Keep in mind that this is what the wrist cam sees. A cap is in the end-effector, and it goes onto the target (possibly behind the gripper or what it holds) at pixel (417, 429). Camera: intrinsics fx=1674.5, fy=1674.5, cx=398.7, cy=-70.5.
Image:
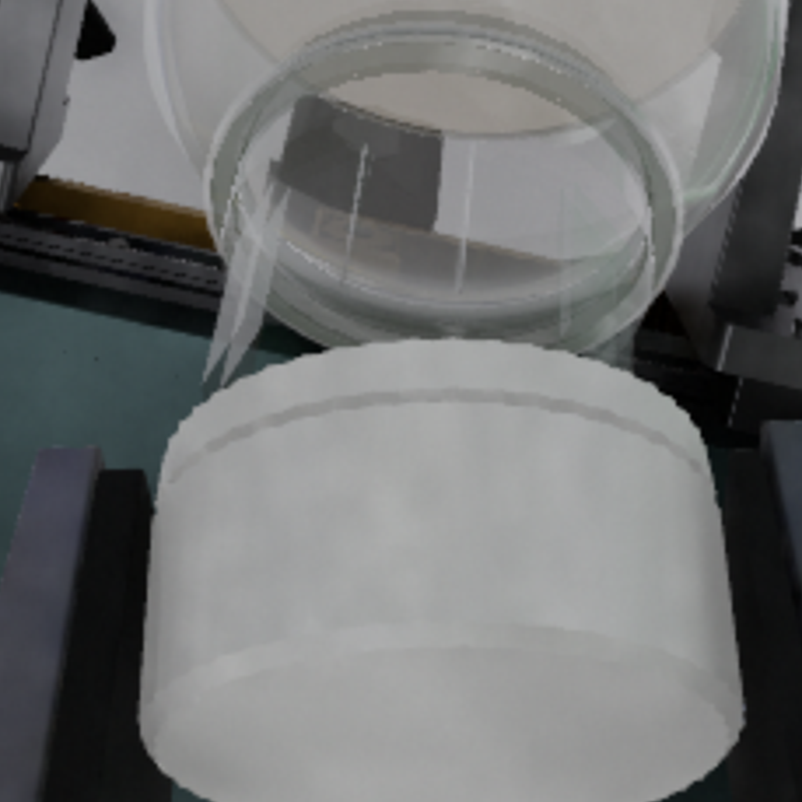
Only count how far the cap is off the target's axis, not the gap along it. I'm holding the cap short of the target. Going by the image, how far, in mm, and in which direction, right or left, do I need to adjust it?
1.5 mm, left
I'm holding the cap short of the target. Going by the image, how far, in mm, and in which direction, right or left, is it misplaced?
1.5 mm, right
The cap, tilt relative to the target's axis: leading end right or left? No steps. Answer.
Left
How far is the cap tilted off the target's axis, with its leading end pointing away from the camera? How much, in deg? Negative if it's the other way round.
-10.2
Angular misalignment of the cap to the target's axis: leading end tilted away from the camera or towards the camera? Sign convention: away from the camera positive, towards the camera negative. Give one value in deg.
-10.2
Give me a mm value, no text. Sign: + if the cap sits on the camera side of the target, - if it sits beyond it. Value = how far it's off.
4.2
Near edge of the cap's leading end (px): (456, 336)
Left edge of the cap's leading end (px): (162, 472)
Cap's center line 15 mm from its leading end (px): (440, 695)
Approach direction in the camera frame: [0.10, -0.59, 0.80]
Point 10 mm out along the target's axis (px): (405, 546)
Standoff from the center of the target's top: 6.8 mm
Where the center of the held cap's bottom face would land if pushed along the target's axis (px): (441, 396)
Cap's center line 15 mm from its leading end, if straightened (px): (415, 675)
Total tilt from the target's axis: 12.2°
